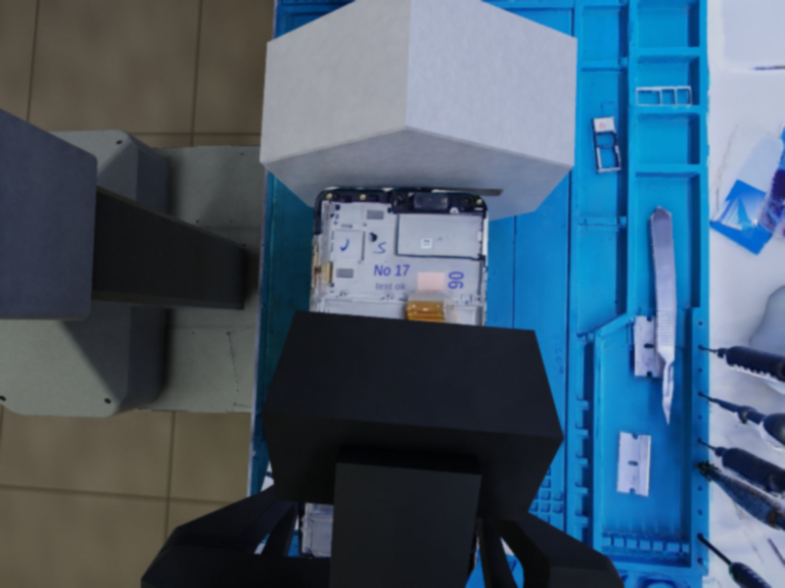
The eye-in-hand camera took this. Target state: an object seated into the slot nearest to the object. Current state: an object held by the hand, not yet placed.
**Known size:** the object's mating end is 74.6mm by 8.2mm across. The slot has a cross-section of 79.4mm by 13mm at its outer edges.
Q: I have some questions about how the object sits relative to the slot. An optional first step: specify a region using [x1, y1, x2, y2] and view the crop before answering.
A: [200, 0, 620, 420]
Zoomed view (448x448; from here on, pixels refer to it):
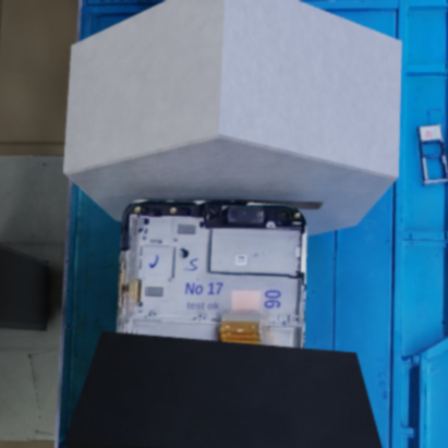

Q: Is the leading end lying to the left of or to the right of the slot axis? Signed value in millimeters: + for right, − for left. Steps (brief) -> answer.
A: Leading end at (214, 202), slot at (229, 203)
Gap along the axis ≈ 3.9 mm
Pushed straight in, it lands at (215, 192)
Its miss has a component of 14.9 px left
Scale that way ≈ 2.37 px/mm
Offset = 14.9 / 2.37 = 6.3 mm
So: -6.3

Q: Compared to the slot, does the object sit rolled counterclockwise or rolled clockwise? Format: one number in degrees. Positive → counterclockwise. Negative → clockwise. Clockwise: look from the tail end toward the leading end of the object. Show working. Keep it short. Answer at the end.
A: Across its leading end, its midline runs from (137, 198) to (293, 205)
Matched to the slot, that would run from (138, 200) to (293, 203)
So it's rolled about 5° clockwise
So: -5

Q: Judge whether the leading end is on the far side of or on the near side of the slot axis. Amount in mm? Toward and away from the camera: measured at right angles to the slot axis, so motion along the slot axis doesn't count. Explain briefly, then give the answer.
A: Leading end at (214, 202), slot at (229, 203)
Gap along the axis ≈ 3.9 mm
Pushed straight in, it lands at (215, 192)
Its miss has a component of 10.5 px to the near side
Scale that way ≈ 0.69 px/mm
Offset = 10.5 / 0.69 = 15.2 mm
So: near side, 15.2 mm

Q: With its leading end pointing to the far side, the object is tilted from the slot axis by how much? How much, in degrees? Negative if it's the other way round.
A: 0
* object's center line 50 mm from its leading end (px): (209, 324)
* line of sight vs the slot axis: 74 degrees
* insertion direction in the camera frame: [0.05, -1.00, 0.06]
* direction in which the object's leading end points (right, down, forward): [0.04, -1.00, 0.05]
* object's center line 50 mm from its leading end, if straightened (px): (209, 324)
